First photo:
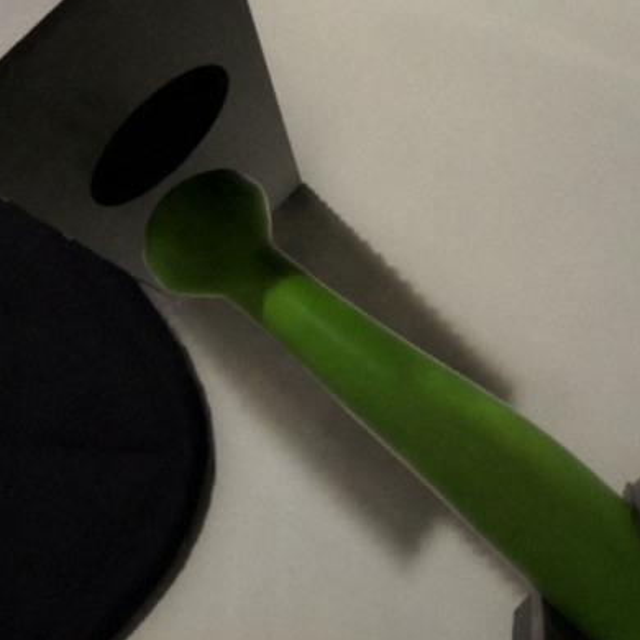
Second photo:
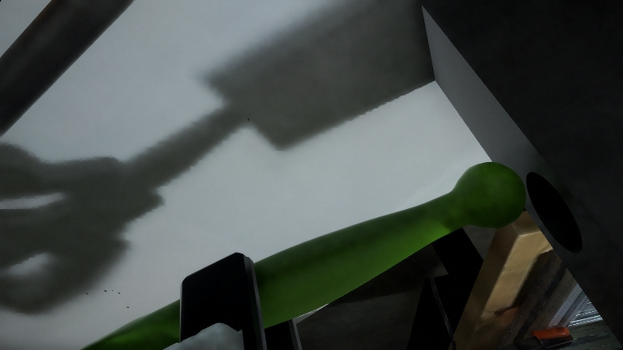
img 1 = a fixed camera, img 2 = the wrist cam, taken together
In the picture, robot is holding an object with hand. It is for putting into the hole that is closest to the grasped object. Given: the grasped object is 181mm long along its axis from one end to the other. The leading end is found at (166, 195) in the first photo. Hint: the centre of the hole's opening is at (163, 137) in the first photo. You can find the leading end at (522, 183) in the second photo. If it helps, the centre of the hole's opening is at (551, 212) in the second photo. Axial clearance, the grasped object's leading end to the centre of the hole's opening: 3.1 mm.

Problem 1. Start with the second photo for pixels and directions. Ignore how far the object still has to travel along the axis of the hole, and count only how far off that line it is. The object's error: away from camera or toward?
Toward the camera.

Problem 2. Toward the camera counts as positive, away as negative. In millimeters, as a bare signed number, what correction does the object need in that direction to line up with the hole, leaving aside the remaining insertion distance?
-2.8

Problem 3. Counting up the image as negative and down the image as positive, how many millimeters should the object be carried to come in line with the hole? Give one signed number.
+9.8 mm

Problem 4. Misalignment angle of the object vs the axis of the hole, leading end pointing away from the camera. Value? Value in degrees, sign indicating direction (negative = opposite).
-1

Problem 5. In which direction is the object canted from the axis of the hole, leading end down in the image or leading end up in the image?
Down

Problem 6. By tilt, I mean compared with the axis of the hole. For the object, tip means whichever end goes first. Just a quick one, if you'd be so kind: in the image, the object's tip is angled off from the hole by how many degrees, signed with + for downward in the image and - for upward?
+3°
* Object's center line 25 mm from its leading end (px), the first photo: (287, 307)
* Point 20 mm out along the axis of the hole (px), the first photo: (263, 228)
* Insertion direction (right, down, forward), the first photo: [-0.73, -0.64, 0.24]
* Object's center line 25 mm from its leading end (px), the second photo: (431, 220)
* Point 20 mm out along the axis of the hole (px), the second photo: (479, 245)
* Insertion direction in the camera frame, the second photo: [0.88, -0.45, -0.15]
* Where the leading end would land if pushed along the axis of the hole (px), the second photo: (534, 177)
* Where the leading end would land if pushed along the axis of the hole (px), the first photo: (152, 182)

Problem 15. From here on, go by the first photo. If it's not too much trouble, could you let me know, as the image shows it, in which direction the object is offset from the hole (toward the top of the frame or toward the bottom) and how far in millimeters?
Toward the bottom of the frame, 6.0 mm

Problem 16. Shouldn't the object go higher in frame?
Yes

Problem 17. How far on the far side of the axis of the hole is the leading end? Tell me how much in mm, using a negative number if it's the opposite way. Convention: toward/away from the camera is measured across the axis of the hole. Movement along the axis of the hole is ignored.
8.3
